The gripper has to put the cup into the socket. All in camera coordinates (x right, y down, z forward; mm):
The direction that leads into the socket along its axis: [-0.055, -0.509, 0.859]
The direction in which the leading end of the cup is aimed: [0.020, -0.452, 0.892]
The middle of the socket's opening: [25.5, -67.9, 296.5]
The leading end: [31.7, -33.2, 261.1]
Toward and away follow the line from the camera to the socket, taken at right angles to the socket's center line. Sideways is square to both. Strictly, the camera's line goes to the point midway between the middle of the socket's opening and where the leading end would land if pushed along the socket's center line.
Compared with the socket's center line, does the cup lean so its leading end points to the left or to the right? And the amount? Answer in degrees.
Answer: right, 2 deg

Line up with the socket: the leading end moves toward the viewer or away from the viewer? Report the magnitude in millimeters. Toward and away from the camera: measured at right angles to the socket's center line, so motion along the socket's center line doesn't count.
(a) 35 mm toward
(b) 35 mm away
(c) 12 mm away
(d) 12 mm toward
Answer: d

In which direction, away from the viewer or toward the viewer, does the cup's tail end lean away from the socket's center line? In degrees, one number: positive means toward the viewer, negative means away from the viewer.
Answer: 5
